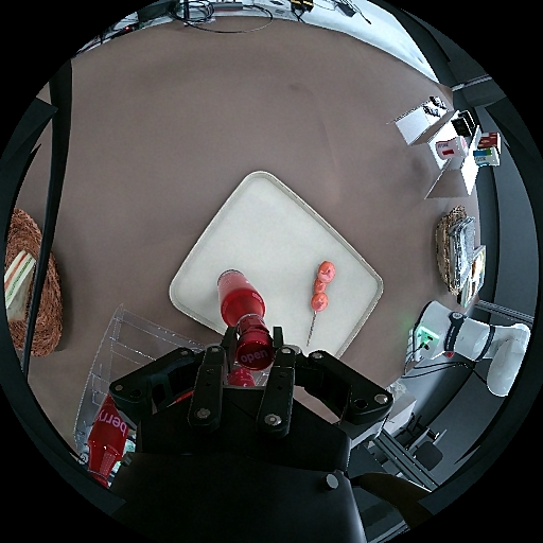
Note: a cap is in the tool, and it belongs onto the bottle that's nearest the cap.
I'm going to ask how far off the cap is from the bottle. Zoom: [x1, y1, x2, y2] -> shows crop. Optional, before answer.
[220, 290, 330, 400]
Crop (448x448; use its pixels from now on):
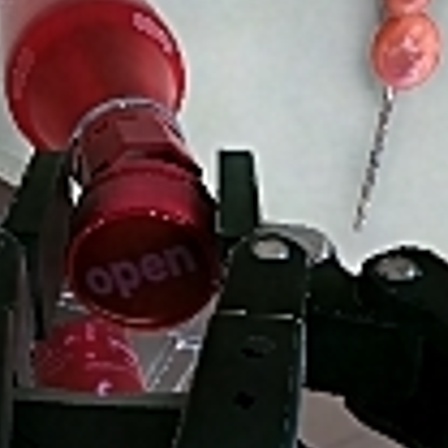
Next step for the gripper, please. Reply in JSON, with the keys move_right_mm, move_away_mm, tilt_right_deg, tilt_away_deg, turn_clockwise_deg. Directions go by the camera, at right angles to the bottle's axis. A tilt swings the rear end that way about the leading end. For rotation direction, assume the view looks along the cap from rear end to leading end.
{"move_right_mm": 2.6, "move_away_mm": -4.3, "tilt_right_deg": 14, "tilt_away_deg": 6, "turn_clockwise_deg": 0}
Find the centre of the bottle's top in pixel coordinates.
[146, 193]
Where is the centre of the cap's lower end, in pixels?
[146, 226]
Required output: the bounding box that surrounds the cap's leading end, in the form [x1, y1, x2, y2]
[71, 159, 221, 287]
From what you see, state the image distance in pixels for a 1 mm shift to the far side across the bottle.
4.3
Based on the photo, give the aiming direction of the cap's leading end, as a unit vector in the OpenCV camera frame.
[-0.02, -0.16, 0.99]
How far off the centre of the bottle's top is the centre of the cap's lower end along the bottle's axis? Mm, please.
4 mm
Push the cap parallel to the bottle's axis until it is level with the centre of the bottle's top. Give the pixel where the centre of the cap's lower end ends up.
[141, 215]
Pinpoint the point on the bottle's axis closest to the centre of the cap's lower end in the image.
[150, 203]
